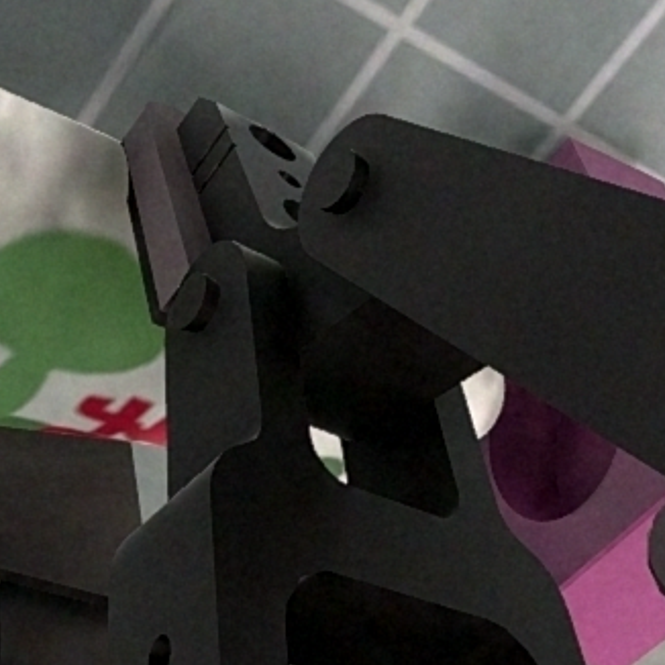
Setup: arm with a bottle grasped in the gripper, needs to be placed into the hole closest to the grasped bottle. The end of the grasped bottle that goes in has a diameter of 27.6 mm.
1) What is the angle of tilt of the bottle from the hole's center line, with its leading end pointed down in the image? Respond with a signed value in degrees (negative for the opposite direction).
-2
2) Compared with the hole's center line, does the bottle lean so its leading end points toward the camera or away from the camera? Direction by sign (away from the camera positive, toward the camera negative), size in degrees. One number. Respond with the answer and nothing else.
17
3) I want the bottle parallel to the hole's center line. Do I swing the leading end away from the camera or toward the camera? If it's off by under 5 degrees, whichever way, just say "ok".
Toward
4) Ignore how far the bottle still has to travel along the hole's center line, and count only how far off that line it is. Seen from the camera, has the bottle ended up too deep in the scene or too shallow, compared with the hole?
Too deep
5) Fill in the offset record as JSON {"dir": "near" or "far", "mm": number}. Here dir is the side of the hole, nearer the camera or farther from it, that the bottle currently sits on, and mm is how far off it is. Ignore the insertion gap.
{"dir": "far", "mm": 13.3}
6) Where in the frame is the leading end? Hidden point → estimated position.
(464, 391)
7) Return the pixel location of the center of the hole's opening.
(551, 417)
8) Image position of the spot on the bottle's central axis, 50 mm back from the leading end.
(236, 326)
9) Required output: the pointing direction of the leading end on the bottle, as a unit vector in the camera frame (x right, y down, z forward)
[0.74, 0.33, 0.58]
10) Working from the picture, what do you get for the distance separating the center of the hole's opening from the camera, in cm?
17.6 cm
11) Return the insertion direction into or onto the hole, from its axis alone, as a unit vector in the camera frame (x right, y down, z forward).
[0.87, 0.38, 0.31]
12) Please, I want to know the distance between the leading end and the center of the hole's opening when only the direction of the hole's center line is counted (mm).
7.6 mm
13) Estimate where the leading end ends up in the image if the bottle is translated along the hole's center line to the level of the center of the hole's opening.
(501, 404)
